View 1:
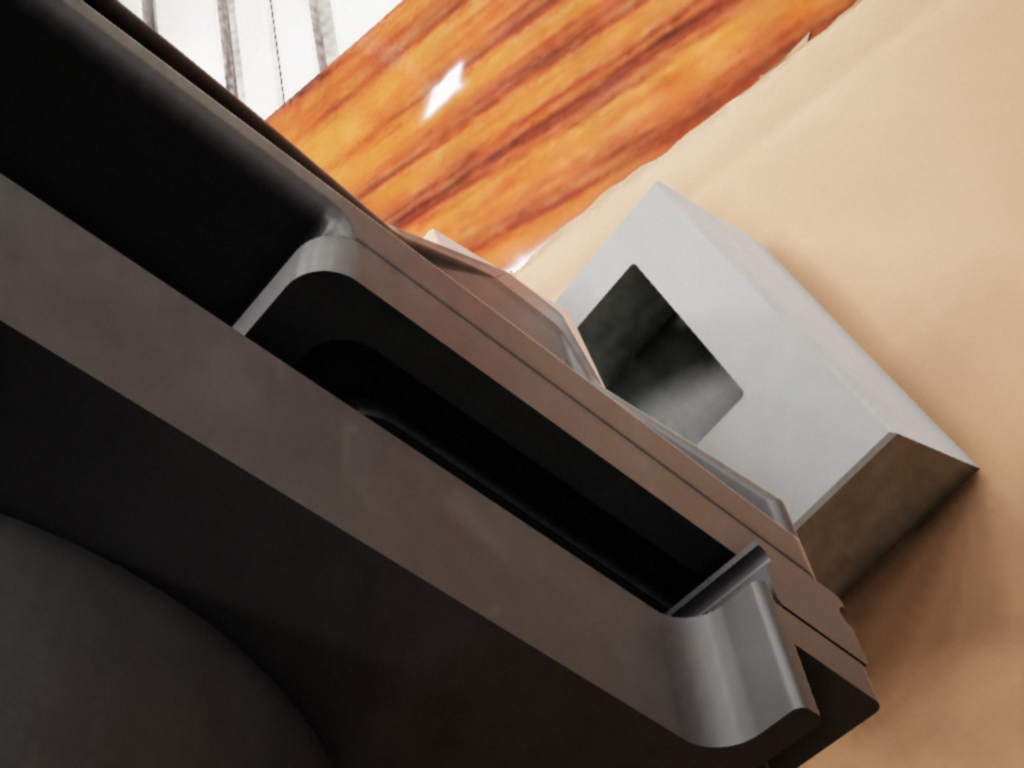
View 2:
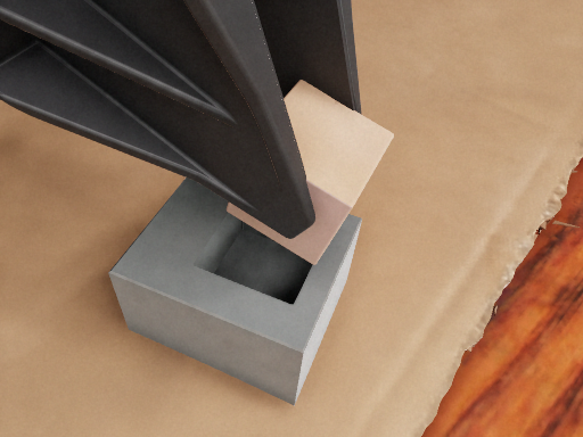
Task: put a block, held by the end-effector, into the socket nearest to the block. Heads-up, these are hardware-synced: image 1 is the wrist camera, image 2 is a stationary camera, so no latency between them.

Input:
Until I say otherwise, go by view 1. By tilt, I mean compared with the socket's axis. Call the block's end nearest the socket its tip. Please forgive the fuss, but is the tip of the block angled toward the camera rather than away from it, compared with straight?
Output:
Yes
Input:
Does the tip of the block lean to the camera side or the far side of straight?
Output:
It leans to the camera side, by 10°.
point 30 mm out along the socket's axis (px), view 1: (489, 354)
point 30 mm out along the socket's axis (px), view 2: (268, 167)
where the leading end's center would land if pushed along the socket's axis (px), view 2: (292, 218)
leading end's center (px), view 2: (293, 204)
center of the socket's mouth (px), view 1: (620, 397)
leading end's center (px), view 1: (533, 433)
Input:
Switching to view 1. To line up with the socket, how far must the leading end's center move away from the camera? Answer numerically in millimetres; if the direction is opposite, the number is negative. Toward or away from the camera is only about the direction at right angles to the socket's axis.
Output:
-9.1
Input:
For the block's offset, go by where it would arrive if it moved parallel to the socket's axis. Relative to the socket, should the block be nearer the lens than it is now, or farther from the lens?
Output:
Nearer
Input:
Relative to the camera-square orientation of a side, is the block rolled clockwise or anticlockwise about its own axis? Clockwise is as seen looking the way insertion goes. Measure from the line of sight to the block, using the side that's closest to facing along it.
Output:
clockwise
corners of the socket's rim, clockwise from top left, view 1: (633, 262), (746, 393), (606, 538), (513, 401)
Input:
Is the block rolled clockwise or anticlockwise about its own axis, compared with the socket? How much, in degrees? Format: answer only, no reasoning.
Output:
4° clockwise
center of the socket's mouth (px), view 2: (265, 244)
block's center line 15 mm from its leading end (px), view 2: (308, 172)
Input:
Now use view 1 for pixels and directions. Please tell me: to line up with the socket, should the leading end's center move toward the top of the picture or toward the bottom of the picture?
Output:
up
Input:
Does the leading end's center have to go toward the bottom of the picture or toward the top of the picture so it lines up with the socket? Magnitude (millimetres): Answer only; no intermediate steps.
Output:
8.9 mm up
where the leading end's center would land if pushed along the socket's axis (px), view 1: (558, 440)
